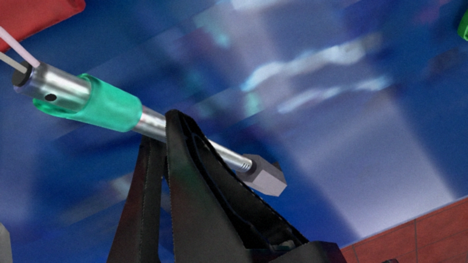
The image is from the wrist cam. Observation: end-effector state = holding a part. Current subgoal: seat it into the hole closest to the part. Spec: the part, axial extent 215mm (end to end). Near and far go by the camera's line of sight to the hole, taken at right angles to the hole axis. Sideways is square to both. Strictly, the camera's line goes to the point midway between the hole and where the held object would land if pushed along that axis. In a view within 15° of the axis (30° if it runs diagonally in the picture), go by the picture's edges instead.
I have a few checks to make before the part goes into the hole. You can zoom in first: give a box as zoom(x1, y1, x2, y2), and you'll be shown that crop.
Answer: zoom(180, 100, 280, 200)
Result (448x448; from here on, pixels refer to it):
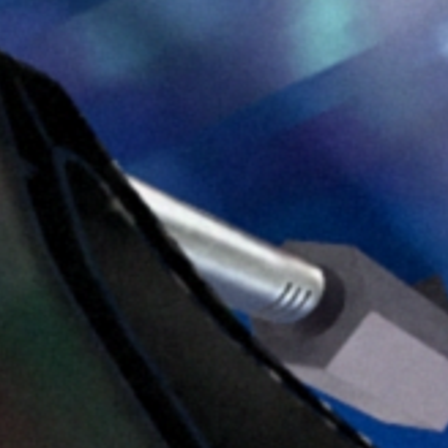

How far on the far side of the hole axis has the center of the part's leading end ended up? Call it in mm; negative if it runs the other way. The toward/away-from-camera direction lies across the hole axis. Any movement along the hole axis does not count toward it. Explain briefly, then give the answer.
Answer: Leading end at x=293, y=291, hole at x=305, y=302
Gap along the axis ≈ 7.1 mm
Pushed straight in, it lands at x=315, y=304
Its miss has a component of 10.0 px closer to the camera
Scale that way ≈ 6.25 px/mm
Offset = 10.0 / 6.25 = 1.6 mm
Answer: -1.6

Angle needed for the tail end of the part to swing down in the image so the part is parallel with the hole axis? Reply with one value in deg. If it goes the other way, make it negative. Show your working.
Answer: Leading end at x=293, y=291
20 mm back along its center line: x=220, y=261
If it were straight, that would be at x=223, y=249
The difference has a component of 12.0 px down in the image
At about 8.06 px/mm, that's 12.0 / 8.06 = 1.5 mm
Its tail end leans asin(1.5 / 20) = 4° that way, so its leading end points up in the image
Answer: -4

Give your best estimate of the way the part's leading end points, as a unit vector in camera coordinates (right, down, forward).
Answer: [0.48, 0.27, 0.83]

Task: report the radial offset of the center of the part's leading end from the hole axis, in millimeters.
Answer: 1.7
